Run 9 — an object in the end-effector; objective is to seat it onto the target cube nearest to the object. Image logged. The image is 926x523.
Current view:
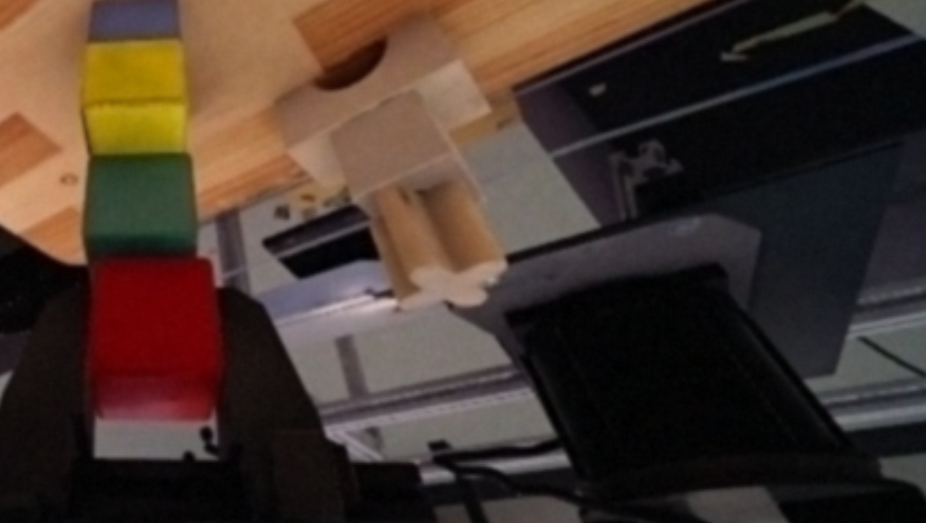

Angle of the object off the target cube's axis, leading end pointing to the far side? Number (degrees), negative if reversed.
+1

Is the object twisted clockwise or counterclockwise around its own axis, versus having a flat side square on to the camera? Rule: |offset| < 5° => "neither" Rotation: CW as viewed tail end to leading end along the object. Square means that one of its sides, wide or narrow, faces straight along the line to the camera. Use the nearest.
neither

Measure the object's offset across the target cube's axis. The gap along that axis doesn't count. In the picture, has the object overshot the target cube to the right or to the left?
It has overshot to the right.

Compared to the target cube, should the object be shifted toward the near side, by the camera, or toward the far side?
Toward the near side, 5.0 mm.

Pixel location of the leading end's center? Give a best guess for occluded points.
(153, 287)

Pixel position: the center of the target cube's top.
(141, 268)

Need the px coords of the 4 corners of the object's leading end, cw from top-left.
(94, 255), (211, 254), (203, 314), (103, 314)

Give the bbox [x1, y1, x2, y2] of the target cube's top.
[81, 235, 198, 296]

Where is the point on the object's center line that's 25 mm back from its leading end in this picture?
(155, 381)

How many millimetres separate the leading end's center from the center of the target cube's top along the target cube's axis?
2.6 mm

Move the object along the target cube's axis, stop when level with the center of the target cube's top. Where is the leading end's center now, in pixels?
(152, 278)

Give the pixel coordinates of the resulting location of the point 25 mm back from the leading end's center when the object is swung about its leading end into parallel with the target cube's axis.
(155, 382)
